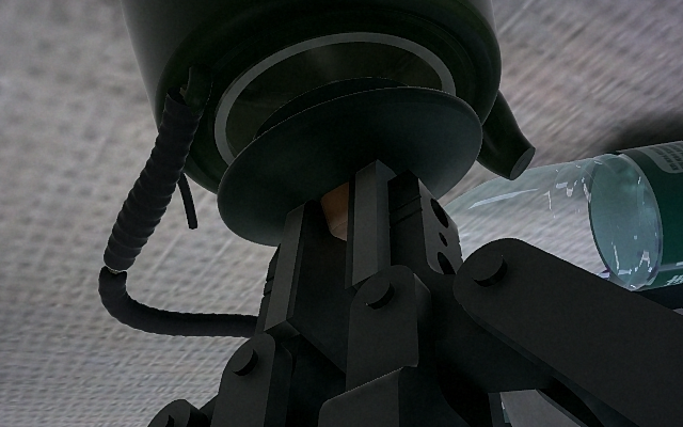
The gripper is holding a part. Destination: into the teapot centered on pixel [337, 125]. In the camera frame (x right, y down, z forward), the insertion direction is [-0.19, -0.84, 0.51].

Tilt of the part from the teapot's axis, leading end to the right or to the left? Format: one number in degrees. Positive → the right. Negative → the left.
-5

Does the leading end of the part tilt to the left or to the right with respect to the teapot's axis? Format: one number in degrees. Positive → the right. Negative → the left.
-5

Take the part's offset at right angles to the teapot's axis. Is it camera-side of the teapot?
Yes.

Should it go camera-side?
No.

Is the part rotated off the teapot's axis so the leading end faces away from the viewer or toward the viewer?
Toward

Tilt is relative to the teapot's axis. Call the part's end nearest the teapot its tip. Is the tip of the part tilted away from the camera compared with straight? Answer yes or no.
no

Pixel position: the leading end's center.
(337, 135)

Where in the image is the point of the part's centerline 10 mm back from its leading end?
(350, 171)

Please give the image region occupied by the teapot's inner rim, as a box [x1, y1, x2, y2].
[225, 42, 445, 189]

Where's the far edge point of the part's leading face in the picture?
(347, 177)

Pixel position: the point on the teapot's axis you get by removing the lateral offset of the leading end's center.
(342, 145)

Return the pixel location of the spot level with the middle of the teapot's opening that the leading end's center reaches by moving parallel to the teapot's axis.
(332, 115)
